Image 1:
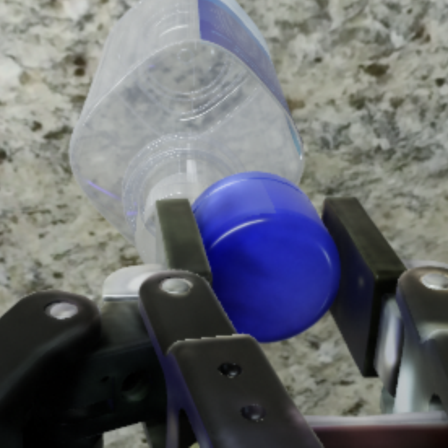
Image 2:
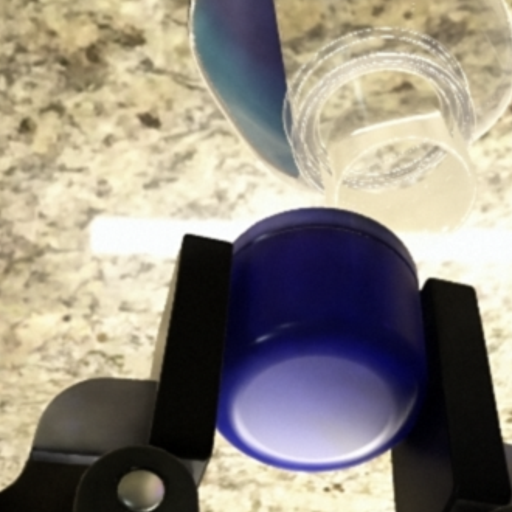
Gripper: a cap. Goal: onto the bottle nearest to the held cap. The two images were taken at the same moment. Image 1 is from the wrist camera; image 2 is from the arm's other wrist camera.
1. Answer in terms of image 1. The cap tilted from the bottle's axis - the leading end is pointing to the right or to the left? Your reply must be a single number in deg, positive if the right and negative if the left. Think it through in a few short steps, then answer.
Leading end at [249, 235]
20 mm back along its center line: [266, 276]
If it were straight, that would be at [256, 281]
The difference has a component of 10.1 px to the right
At about 5.01 px/mm, that's 10.1 / 5.01 = 2.0 mm
Its back end leans asin(2.0 / 20) = 6° that way, so its leading end points to the left
Answer: -6
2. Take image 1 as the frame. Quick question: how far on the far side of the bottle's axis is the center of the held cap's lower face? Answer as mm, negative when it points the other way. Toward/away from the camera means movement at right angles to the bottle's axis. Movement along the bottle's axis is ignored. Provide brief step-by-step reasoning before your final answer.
Image 1: leading end at [249, 235], bottle at [186, 238]
Image 2: leading end at [317, 285], bottle at [403, 196]
Let g be the gap along the axis, d the offset away from image 1's camera, and s the offset to the right in image 1
s ≈ 14.8 mm
In image 1 it looks -0.6 mm out along the axis: 0.47 g + 0.88 d - 0.07 s = -0.6
In image 2 it looks 9.0 mm out along the axis: 0.61 g - 0.71 d - 0.34 s = 9.0
Solving: g = 14.5 mm, d = -7.3 mm
Answer: -7.3
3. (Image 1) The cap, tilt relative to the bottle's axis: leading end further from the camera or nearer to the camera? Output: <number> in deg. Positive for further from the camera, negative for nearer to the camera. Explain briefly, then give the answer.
If it were straight, the cap would be seen about 28° from end-on
It's seen about 26° from end-on
Its back end leans 28 - 26 = 2° nearer to the camera, so its leading end points further from the camera
Answer: 2
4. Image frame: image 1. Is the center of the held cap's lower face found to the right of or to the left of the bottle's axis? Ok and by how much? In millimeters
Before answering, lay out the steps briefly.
Leading end at [249, 235], bottle at [186, 238]
Gap along the axis ≈ 14.5 mm
Pushed straight on, it lands at [245, 207]
Its miss has a component of 61.2 px to the right
Scale that way ≈ 4.13 px/mm
Offset = 61.2 / 4.13 = 14.8 mm
Answer: 14.8 mm right
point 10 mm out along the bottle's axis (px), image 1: [186, 258]
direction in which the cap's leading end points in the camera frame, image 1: [-0.04, -0.39, 0.92]
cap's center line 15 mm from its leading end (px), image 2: [316, 361]
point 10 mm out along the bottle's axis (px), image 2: [415, 234]
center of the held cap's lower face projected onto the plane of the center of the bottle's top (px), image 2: [307, 226]
